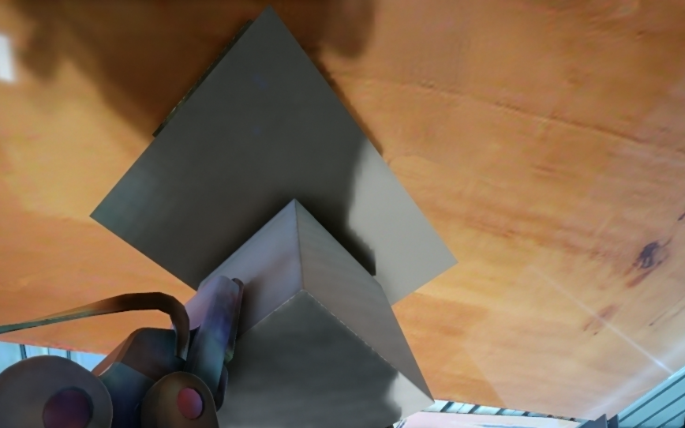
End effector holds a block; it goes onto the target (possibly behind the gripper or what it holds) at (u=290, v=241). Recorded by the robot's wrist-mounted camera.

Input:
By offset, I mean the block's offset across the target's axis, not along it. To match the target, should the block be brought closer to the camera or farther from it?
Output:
Closer

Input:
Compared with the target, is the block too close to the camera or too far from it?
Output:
Too far

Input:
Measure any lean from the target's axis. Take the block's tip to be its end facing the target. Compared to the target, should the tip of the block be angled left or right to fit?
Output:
Left.
